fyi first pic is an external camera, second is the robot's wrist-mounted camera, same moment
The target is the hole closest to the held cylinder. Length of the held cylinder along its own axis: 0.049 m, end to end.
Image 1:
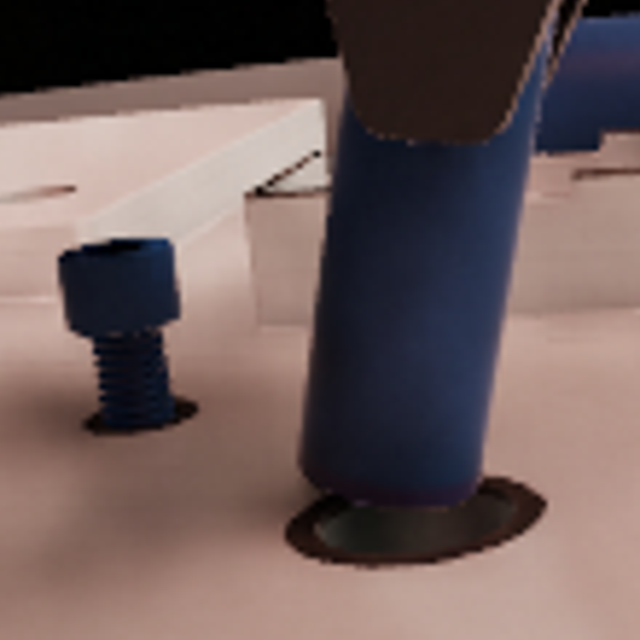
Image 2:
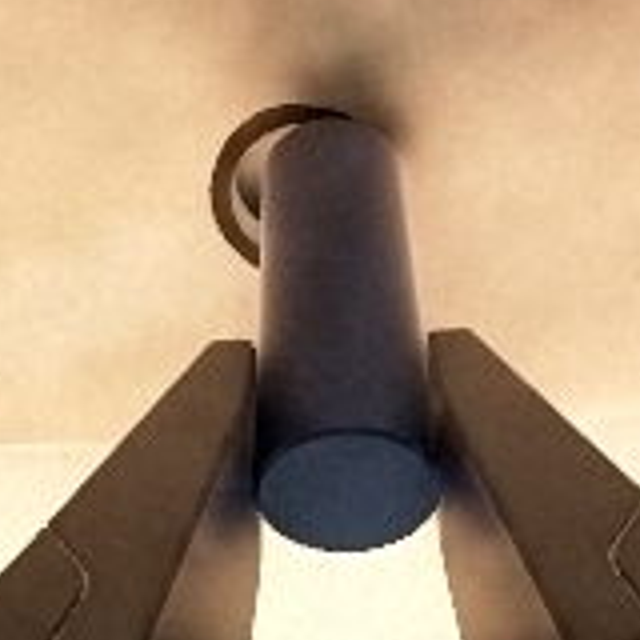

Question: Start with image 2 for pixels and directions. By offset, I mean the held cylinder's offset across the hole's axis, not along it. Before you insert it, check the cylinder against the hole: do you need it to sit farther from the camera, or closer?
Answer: Farther
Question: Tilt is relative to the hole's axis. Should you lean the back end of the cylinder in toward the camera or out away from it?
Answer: toward
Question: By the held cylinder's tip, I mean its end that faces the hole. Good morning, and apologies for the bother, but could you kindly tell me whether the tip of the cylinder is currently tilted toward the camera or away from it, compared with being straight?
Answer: Toward
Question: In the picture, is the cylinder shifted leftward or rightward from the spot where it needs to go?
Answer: It's shifted rightward.
